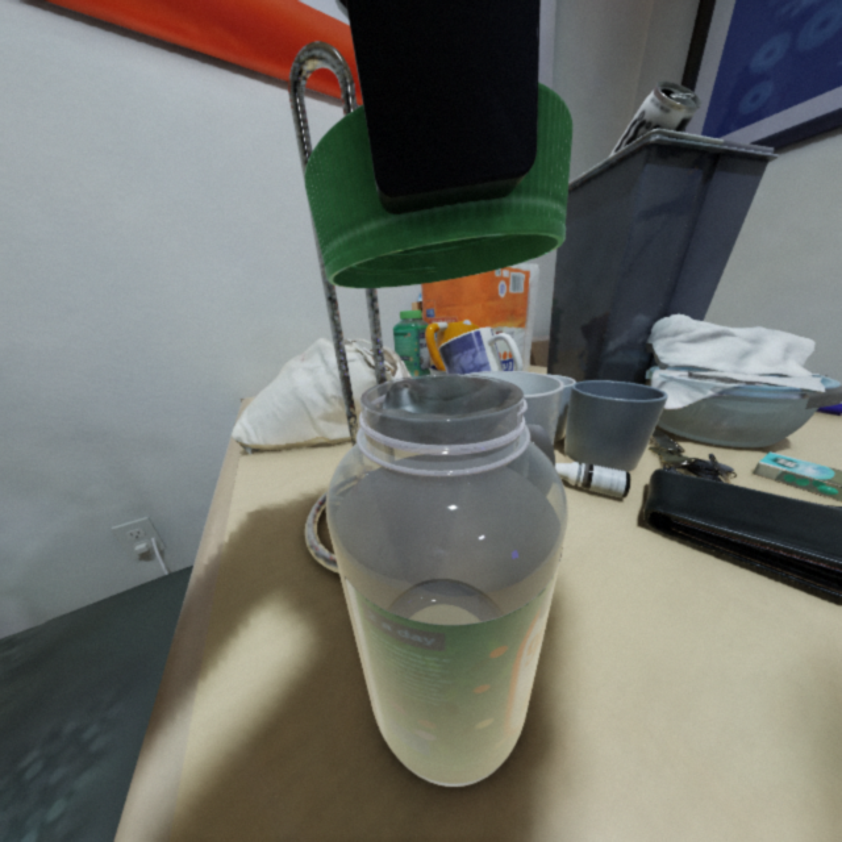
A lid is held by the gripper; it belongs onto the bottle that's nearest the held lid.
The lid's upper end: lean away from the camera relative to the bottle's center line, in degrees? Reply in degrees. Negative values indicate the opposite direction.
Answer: -1
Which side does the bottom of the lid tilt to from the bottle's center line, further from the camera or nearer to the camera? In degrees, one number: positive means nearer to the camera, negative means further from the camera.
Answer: -1
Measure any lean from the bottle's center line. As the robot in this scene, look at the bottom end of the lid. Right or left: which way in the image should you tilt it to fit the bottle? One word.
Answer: left
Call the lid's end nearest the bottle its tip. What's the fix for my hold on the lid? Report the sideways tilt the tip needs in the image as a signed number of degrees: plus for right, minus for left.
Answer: -5°
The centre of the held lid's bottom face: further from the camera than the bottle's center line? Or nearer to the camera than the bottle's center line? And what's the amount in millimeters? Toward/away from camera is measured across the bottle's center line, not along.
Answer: 2.4 mm further
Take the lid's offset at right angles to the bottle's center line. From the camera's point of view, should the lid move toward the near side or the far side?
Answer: Toward the near side.
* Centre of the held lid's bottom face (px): (439, 269)
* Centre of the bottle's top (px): (439, 390)
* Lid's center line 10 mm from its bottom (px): (435, 224)
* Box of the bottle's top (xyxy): [360, 373, 524, 420]
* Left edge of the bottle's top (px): (362, 392)
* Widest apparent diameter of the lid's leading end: 240 px
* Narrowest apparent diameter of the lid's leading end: 40 px
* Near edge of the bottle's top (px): (440, 420)
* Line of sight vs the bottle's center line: 75 degrees
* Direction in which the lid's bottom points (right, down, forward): [0.13, 0.91, 0.38]
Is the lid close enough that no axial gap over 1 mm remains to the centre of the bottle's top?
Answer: No
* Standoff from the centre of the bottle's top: 32.9 mm
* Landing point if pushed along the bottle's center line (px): (442, 388)
